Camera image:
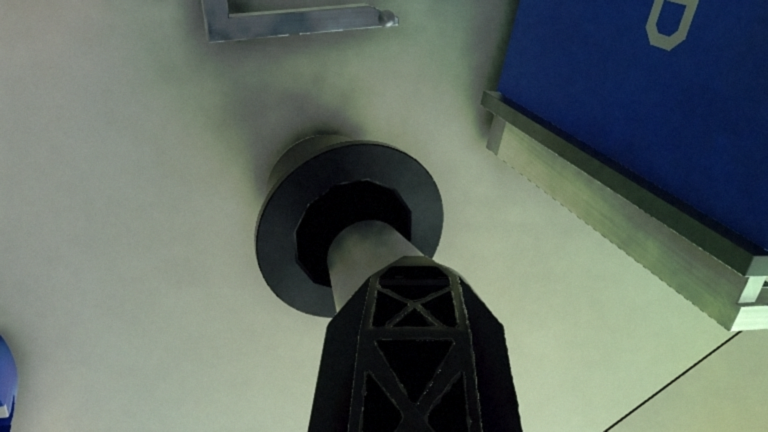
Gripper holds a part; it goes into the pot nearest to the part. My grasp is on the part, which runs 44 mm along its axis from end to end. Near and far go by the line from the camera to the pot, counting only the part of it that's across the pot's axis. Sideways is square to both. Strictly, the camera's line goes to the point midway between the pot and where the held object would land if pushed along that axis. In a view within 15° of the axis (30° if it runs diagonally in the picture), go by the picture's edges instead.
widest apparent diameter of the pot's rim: 119 px
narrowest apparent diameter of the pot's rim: 99 px
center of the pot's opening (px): (354, 236)
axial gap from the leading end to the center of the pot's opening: 1.9 mm
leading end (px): (365, 254)

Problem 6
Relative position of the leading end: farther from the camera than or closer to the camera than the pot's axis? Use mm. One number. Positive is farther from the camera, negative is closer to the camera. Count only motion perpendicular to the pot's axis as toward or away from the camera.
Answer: 5.2

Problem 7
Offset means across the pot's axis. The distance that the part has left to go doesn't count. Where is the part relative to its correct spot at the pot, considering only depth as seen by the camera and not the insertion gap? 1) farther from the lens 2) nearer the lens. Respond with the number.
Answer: 1
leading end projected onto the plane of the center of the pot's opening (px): (362, 251)
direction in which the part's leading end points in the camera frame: [-0.30, -0.44, 0.84]
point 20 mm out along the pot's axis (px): (381, 277)

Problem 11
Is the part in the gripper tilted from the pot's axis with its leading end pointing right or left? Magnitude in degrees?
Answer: right, 2°
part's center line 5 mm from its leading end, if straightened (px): (371, 264)
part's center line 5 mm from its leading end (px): (370, 264)
